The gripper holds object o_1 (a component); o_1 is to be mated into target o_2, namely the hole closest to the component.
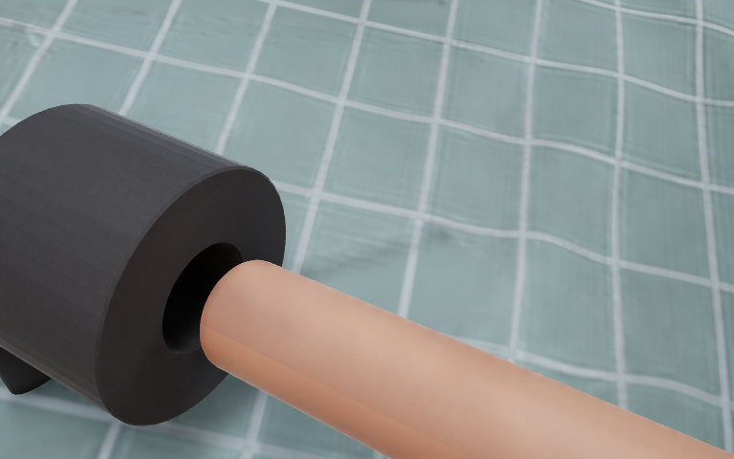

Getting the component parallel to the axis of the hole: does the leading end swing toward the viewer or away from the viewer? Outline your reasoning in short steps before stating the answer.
If it were straight, the component would be seen about 61° from end-on
It's seen about 53° from end-on
Its tail end leans 61 - 53 = 8° toward the viewer, so its leading end points away from the viewer
Final answer: Toward

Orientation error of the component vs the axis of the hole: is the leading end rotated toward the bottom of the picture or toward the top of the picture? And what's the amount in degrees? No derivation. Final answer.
1° down

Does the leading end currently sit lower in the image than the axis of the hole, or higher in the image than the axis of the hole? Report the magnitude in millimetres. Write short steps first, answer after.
Leading end at x=234, y=309, hole at x=205, y=298
Gap along the axis ≈ 8.3 mm
Pushed straight in, it lands at x=207, y=296
Its miss has a component of 3.1 px toward the top of the picture
Scale that way ≈ 4.32 px/mm
Offset = 3.1 / 4.32 = 0.7 mm
Final answer: 0.7 mm higher

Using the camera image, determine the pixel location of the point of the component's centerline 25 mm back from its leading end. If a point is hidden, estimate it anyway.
x=319, y=349

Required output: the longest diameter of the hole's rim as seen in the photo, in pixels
123

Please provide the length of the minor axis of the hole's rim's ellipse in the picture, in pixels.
63

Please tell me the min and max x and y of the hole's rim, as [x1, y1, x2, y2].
[162, 242, 243, 354]

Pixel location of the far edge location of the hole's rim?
x=231, y=311

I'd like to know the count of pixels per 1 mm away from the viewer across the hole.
2.2

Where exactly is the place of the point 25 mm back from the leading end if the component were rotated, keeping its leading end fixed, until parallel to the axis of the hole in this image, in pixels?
x=325, y=354
